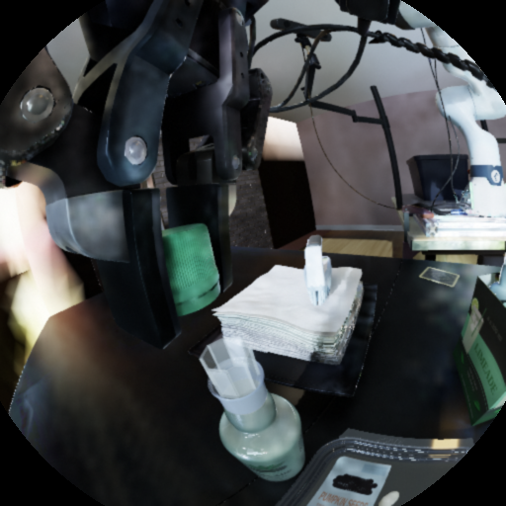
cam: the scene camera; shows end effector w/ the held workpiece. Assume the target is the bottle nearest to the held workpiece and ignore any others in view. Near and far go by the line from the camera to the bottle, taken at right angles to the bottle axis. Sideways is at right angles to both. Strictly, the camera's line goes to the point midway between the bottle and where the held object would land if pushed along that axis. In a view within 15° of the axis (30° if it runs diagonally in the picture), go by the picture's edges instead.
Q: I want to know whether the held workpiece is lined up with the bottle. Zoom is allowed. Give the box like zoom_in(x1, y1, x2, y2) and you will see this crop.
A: zoom_in(90, 190, 320, 420)
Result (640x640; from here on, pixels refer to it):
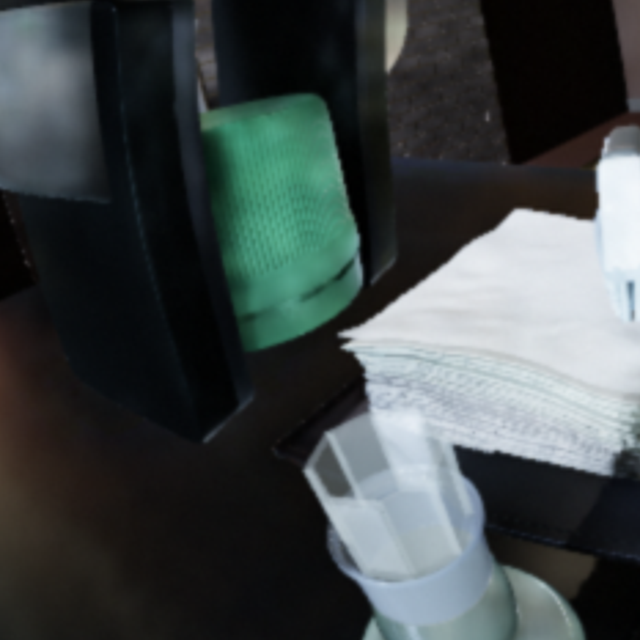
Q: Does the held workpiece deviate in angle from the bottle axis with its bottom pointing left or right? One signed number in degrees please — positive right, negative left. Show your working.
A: Bottom at [257, 298]
20 mm back along its center line: [211, 127]
If it were straight, that would be at [201, 130]
The difference has a component of 10.8 px right
At about 9.23 px/mm, that's 10.8 / 9.23 = 1.2 mm
Its upper end leans asin(1.2 / 20) = 3° that way, so its bottom points left
So: -3
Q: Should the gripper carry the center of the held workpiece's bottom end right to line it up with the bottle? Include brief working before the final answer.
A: Bottom at [257, 298], bottle at [374, 455]
Gap along the axis ≈ 27.3 mm
Pushed straight on, it lands at [331, 467]
Its miss has a component of 44.8 px left
Scale that way ≈ 7.22 px/mm
Offset = 44.8 / 7.22 = 6.2 mm
So: Yes
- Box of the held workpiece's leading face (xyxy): [157, 253, 363, 357]
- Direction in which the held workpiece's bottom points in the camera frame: [0.16, 0.95, 0.26]
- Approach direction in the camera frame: [0.21, 0.94, 0.27]
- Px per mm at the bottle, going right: 7.2
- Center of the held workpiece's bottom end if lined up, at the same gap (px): [309, 283]
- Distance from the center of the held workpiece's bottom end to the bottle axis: 6.3 mm
